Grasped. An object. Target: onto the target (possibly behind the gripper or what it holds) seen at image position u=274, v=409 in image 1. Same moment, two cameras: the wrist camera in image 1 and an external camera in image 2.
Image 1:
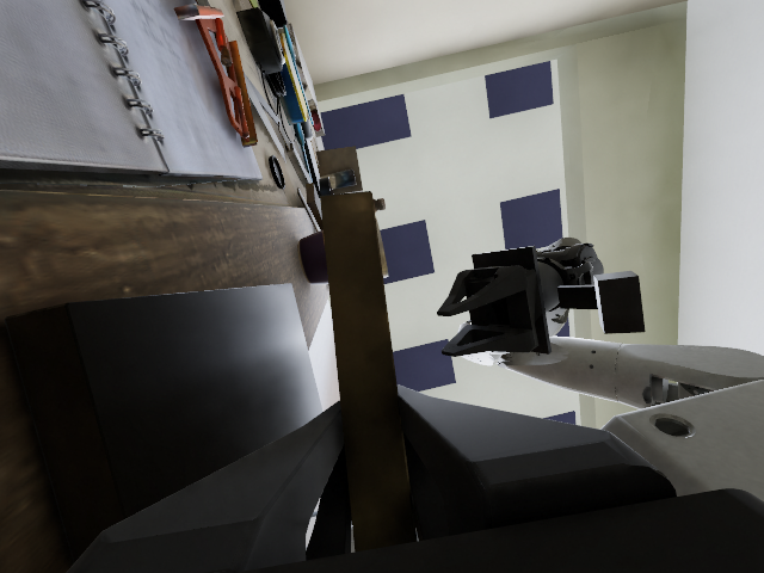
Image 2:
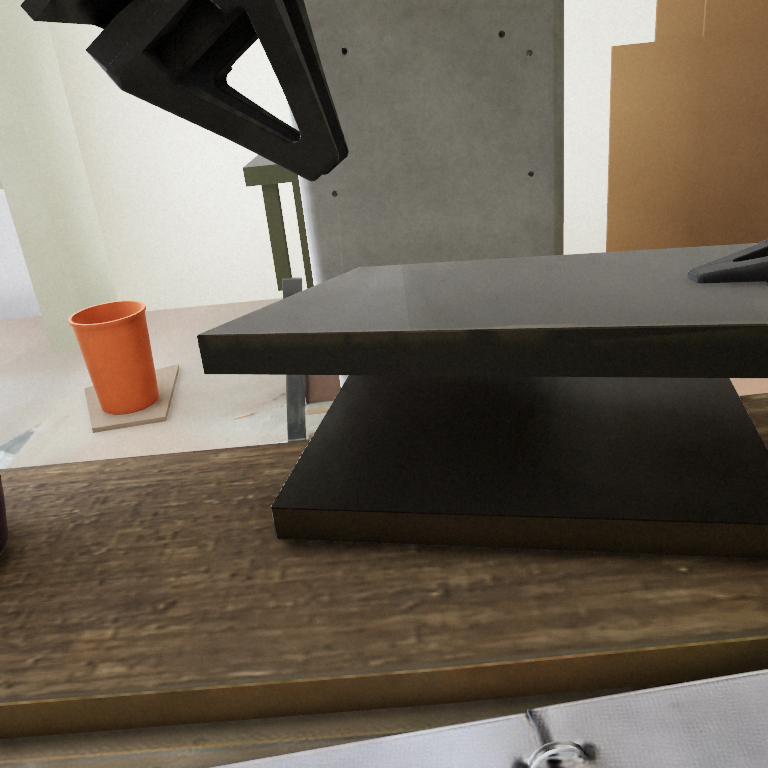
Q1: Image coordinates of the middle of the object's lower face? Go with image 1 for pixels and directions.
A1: (358, 391)

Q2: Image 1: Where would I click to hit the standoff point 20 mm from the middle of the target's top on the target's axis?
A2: (309, 401)

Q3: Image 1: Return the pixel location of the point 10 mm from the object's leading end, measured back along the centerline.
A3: (375, 388)

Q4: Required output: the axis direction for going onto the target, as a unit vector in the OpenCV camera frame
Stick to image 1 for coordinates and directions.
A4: [-0.97, 0.23, -0.01]

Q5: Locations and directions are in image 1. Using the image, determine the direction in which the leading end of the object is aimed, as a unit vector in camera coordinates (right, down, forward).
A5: [-0.99, 0.12, -0.07]

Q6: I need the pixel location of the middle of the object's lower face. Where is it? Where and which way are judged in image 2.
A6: (499, 322)

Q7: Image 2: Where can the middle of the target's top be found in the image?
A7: (523, 423)

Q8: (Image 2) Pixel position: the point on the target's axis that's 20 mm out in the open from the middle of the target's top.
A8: (522, 383)

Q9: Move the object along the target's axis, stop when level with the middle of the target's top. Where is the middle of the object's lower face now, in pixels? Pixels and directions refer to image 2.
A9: (503, 419)

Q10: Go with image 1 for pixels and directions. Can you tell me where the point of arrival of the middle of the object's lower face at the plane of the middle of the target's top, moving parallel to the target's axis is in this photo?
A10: (281, 409)

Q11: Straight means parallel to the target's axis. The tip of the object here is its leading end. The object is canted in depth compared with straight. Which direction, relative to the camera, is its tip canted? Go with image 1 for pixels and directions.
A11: Toward the camera

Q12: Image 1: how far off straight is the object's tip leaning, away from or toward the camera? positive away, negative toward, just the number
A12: -5°

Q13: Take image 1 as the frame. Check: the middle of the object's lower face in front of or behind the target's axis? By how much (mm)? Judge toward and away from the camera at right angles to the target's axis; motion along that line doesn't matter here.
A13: 10.1 mm behind

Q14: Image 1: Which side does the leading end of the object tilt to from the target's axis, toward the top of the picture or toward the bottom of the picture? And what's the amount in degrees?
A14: 5° up

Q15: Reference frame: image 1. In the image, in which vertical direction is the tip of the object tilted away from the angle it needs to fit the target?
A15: Up

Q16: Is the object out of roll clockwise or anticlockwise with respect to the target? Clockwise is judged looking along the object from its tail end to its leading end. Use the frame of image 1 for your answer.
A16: clockwise

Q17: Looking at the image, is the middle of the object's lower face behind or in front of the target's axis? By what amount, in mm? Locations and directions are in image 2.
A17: 4.7 mm behind

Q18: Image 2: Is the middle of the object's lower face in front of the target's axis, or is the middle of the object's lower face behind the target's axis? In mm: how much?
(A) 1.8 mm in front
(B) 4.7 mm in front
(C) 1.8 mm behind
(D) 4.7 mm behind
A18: D
